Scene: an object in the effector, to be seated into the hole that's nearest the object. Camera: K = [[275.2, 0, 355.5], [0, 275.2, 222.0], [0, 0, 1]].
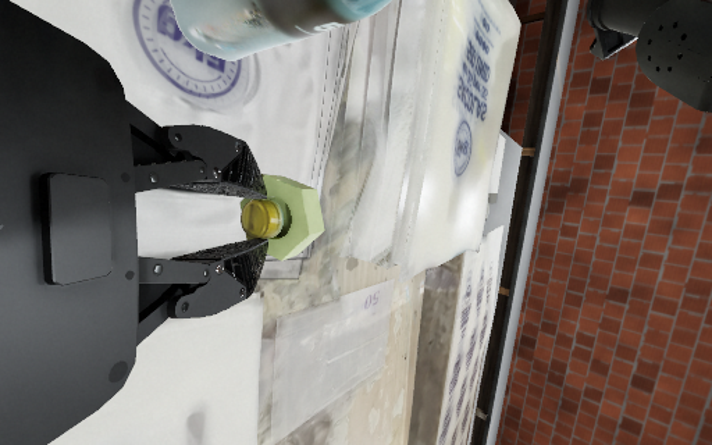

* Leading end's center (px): [268, 218]
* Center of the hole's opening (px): [272, 218]
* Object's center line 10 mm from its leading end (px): [258, 219]
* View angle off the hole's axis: 37.1°
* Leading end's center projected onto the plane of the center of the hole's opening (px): [271, 218]
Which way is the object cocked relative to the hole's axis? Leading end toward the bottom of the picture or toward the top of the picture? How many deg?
4.4° down
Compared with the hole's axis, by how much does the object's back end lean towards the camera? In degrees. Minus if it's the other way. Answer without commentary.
-4.5
